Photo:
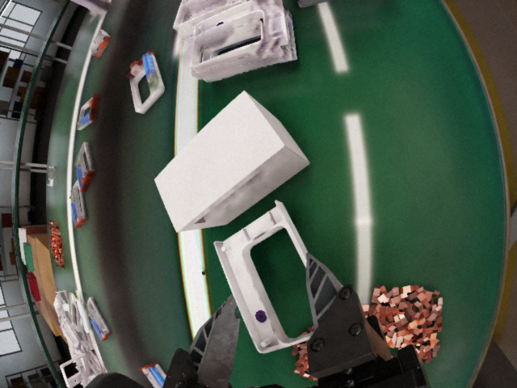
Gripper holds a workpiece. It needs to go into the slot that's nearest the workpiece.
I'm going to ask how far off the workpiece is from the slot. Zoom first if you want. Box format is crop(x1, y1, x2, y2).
crop(110, 70, 400, 360)
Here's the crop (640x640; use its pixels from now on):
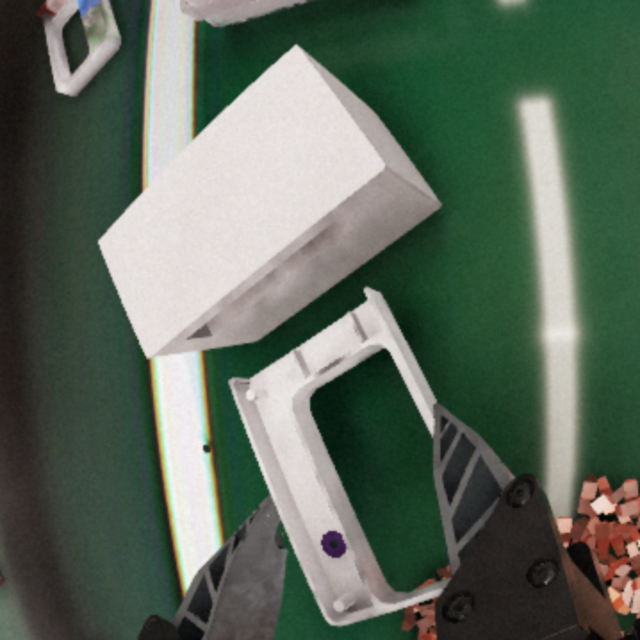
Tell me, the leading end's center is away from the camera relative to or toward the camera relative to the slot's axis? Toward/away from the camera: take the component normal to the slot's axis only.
away
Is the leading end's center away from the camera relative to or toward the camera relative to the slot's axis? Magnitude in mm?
away, 13.1 mm
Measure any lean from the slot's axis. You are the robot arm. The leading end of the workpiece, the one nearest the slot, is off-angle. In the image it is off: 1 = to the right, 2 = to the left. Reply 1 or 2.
1
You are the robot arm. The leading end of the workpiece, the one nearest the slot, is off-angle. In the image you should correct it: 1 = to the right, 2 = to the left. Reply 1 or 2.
2
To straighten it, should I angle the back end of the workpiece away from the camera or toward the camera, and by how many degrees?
Away from the camera, 11.1 degrees
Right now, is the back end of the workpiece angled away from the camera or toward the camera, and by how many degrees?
Toward the camera, 11.1 degrees
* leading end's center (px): (300, 339)
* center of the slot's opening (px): (265, 286)
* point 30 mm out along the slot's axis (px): (309, 364)
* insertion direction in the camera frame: [-0.50, -0.83, 0.26]
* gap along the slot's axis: 19.2 mm
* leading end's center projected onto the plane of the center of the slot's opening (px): (274, 293)
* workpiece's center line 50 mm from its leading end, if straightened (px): (373, 465)
